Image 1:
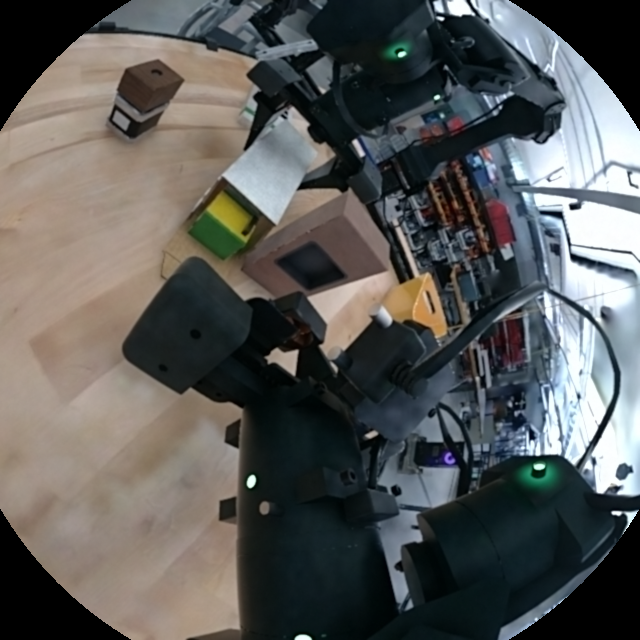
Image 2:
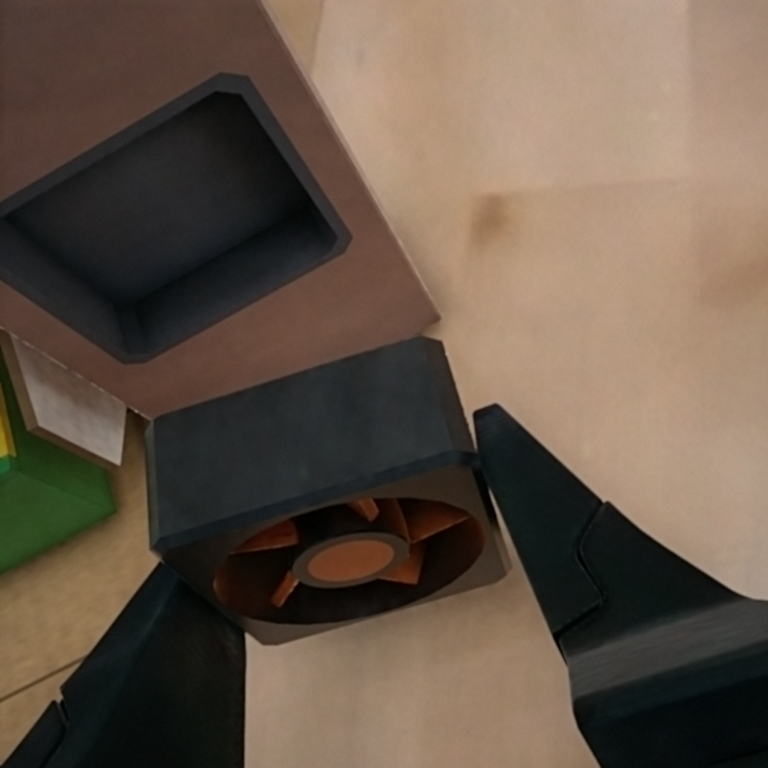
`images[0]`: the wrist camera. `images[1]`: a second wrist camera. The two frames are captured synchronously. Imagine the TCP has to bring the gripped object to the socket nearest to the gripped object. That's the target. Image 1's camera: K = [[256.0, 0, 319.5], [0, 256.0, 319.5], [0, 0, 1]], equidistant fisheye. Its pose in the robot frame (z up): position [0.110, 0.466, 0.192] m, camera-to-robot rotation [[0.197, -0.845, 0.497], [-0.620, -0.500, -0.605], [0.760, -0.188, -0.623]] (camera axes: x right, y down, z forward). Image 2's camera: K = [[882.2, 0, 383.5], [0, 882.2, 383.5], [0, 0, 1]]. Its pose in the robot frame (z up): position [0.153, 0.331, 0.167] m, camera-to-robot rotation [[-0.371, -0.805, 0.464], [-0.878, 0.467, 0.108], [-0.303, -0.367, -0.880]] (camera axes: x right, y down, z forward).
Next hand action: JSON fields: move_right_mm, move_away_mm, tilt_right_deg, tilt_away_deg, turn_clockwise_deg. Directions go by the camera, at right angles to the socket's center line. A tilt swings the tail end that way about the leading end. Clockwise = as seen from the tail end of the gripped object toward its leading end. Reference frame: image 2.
{"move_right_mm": -10.6, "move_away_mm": -10.6, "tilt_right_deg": 10, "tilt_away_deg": 7, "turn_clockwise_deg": -7}

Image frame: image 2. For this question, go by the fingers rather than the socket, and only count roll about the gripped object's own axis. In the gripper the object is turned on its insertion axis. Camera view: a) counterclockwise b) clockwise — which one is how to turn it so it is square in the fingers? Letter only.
a

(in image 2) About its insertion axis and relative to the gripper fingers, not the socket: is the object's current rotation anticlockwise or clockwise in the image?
clockwise
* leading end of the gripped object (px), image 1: [294, 314]
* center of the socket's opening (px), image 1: [310, 269]
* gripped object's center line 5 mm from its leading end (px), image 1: [292, 319]
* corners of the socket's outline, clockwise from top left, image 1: [275, 261], [313, 242], [346, 277], [308, 290]
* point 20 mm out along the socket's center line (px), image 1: [304, 287]
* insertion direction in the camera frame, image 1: [0.20, -0.85, 0.50]
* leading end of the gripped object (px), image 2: [329, 446]
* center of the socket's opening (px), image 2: [176, 242]
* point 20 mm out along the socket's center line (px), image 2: [211, 340]
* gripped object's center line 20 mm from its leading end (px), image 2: [352, 568]
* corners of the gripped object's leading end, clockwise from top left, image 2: [135, 417], [436, 322], [483, 470], [248, 540]
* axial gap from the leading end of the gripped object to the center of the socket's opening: 38.1 mm
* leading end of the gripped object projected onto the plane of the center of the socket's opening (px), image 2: [252, 259]
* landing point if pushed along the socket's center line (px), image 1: [304, 278]

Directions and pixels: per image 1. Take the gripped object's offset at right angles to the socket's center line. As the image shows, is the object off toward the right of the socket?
No

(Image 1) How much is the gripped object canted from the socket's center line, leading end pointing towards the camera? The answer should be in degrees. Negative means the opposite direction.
-12.1

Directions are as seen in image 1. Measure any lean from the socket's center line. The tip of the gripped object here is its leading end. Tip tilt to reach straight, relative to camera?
12.1° toward the camera.
